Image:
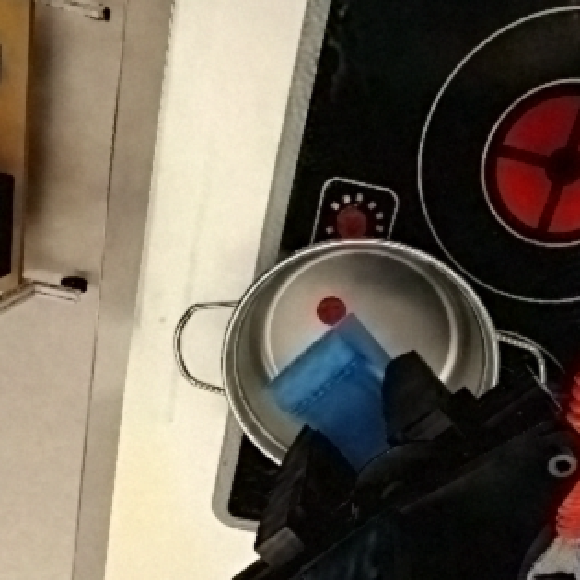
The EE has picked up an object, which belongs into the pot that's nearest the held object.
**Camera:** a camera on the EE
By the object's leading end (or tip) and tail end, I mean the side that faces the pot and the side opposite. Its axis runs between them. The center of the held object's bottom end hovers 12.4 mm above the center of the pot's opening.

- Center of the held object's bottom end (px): (378, 406)
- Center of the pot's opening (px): (360, 374)
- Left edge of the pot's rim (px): (228, 378)
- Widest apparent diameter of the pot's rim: 266 px
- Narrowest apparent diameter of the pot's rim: 238 px
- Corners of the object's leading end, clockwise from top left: (289, 362), (352, 310), (471, 452), (404, 499)
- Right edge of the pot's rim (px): (494, 369)
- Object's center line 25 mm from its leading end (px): (368, 437)
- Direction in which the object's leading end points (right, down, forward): [0.16, -0.14, 0.98]
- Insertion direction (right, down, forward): [0.01, -0.31, 0.95]
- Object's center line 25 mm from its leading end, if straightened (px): (381, 451)
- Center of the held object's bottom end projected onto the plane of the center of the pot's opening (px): (377, 388)
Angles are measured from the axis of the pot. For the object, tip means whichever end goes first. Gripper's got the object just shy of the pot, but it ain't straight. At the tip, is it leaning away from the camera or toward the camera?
Away
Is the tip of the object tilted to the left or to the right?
The tip is tilted to the right.
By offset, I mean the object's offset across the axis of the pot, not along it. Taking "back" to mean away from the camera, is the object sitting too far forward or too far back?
too far back
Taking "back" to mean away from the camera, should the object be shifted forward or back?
forward
